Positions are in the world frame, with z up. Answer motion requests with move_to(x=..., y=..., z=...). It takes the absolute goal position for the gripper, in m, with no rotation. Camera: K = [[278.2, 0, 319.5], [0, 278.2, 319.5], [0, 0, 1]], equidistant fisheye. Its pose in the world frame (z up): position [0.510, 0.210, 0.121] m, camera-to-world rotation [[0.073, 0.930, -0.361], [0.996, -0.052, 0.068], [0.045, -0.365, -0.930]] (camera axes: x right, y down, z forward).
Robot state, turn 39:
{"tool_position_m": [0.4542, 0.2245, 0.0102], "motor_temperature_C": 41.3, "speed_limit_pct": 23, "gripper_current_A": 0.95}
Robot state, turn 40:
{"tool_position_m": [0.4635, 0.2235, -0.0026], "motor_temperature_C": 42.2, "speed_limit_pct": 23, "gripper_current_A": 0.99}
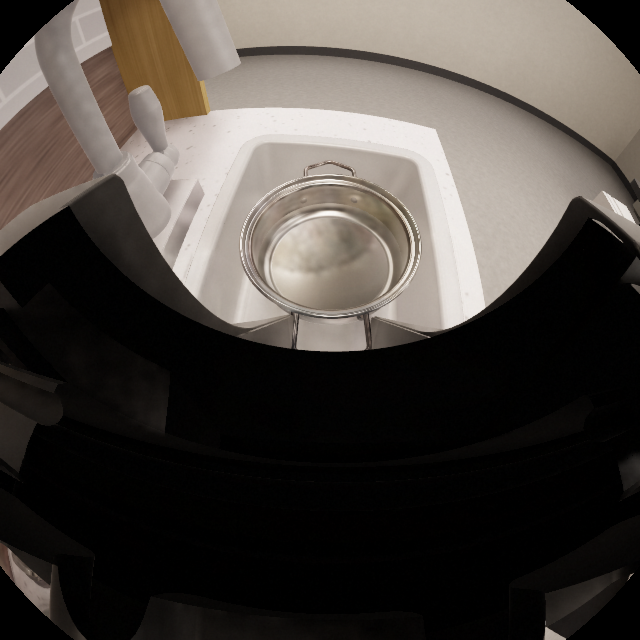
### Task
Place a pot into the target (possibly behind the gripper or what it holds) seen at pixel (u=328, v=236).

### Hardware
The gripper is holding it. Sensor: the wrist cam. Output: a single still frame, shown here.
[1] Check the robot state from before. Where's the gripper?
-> [0.4635, 0.2235, -0.0026]

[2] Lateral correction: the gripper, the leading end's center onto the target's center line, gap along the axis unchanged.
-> move_to(x=0.4398, y=0.2247, z=-0.0026)

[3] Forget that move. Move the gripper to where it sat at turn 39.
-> move_to(x=0.4542, y=0.2245, z=0.0102)
